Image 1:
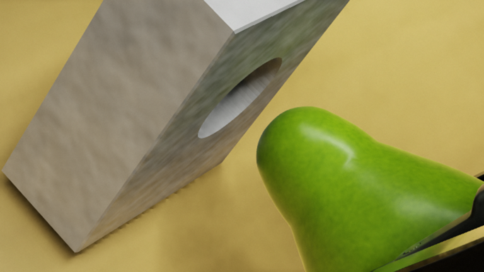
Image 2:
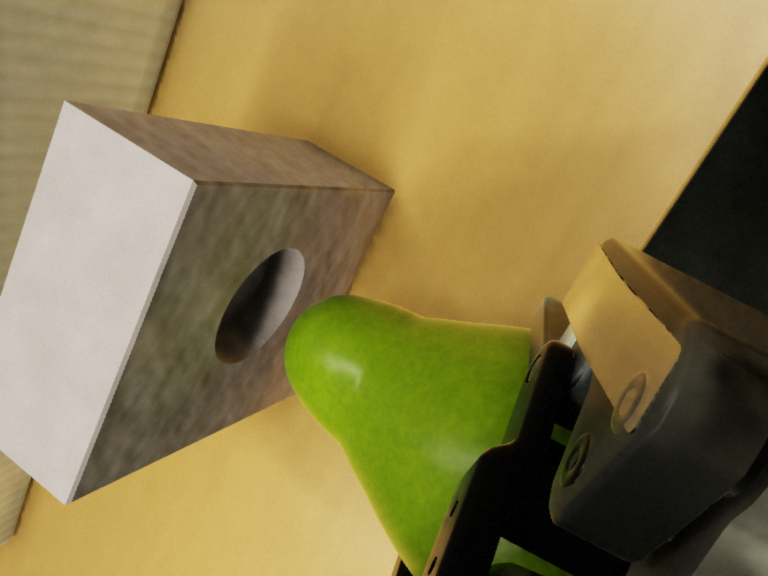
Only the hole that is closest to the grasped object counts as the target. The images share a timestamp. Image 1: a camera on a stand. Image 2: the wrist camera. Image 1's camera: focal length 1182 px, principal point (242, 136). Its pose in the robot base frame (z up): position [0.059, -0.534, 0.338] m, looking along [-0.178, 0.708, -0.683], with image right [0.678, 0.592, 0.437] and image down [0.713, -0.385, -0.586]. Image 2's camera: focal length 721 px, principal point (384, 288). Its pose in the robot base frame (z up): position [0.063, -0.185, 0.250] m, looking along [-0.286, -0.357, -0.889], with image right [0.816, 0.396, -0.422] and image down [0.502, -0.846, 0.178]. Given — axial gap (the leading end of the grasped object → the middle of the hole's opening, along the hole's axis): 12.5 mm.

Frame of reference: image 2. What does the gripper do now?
Shift the grasped object 2 mm down in the image and 2 mm farther from the camera. Then guide it straight in.

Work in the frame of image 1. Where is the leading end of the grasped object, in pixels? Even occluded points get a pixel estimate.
(273, 122)

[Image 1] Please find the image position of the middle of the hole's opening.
(240, 98)

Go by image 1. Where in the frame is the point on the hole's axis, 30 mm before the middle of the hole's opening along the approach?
(306, 167)

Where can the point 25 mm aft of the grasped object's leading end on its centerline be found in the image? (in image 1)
(329, 179)

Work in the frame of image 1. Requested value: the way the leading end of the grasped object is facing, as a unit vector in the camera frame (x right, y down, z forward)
[-0.69, -0.70, 0.19]

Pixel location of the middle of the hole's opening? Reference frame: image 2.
(262, 306)

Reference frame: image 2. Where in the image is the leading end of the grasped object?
(300, 325)

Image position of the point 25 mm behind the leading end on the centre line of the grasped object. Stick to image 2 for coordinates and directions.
(378, 377)

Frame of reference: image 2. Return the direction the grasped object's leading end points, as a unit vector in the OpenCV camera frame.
[-0.81, -0.51, 0.30]

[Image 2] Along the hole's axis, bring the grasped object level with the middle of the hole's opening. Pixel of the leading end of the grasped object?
(263, 300)

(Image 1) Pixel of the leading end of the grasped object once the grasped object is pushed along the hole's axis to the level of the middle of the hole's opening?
(245, 93)
